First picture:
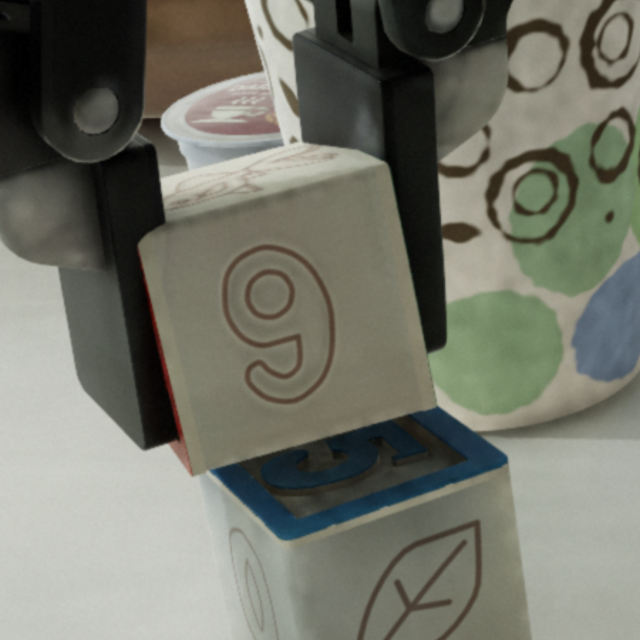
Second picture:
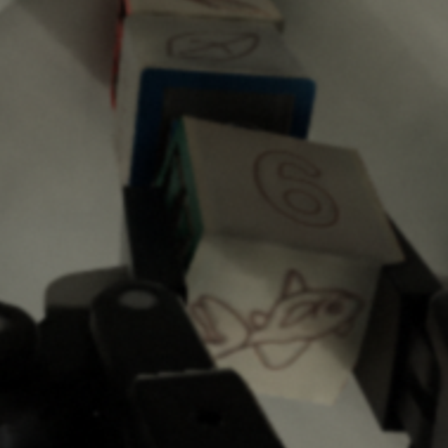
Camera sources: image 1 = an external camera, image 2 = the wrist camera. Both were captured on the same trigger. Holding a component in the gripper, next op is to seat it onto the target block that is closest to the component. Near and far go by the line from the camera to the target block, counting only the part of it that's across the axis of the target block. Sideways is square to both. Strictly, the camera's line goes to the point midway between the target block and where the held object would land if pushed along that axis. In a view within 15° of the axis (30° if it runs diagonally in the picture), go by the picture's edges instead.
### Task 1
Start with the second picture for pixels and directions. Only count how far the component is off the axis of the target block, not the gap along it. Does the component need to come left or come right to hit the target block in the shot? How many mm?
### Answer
Left, 1 mm
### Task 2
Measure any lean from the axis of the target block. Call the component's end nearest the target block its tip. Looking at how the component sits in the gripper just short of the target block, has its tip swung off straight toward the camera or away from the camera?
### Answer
Its tip has swung 8° toward the camera.
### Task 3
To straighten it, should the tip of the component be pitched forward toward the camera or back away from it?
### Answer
The tip should be pitched back away from the camera.
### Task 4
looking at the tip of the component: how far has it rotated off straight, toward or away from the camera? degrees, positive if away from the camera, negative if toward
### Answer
-8°
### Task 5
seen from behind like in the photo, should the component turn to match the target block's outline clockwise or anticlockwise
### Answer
anticlockwise
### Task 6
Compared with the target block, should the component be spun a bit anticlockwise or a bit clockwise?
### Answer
anticlockwise
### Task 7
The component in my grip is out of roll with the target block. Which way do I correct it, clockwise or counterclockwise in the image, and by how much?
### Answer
Counterclockwise, by 8°.
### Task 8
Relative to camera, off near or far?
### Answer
Far
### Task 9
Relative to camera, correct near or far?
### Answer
Near
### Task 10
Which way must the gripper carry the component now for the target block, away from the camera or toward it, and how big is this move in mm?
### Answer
Toward the camera, 8 mm.
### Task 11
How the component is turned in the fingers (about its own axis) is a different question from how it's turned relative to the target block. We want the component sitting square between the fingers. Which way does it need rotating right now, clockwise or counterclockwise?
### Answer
It needs rotating counterclockwise, by 12°.
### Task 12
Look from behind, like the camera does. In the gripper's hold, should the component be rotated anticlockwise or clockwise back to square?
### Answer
It should be rotated anticlockwise by 12 degrees.
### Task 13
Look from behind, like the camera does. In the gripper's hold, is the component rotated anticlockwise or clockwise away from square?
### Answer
It's rotated clockwise by 12 degrees.
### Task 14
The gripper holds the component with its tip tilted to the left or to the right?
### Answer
The tip is tilted to the right.
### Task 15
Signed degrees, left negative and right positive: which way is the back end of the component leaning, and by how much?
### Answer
-4°
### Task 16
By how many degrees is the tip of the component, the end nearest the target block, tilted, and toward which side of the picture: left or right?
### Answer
4° to the right
